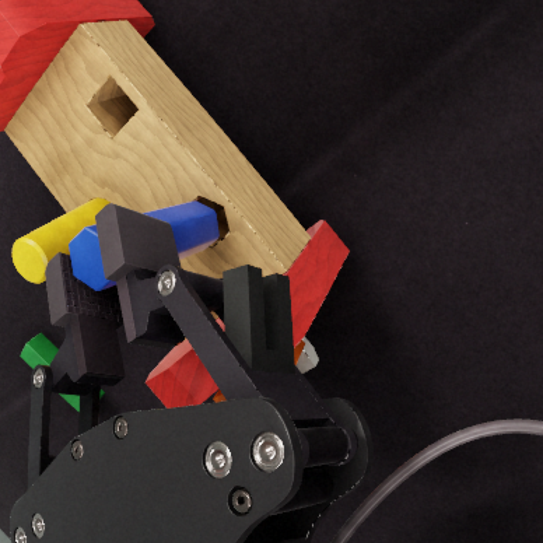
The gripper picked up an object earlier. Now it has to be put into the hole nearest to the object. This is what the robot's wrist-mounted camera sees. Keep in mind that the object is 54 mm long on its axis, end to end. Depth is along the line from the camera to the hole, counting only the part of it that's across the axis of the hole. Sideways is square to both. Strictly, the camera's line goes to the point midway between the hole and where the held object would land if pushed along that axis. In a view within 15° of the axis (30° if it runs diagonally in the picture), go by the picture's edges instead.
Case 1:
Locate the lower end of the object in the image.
[199, 225]
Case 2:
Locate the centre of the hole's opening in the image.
[205, 221]
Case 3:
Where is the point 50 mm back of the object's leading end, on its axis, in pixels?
[100, 256]
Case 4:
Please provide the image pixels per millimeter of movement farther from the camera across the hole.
2.6
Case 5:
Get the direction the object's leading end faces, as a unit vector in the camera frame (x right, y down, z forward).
[0.52, -0.11, 0.85]
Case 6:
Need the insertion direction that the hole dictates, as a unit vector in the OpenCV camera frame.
[0.45, -0.29, 0.84]
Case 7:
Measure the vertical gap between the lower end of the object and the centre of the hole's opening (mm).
2.2 mm
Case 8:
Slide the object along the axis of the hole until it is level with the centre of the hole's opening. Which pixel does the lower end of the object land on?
[202, 223]
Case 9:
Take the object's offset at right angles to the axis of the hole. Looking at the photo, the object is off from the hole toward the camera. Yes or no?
No
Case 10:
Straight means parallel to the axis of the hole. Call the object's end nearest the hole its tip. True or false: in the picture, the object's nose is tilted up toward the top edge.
False
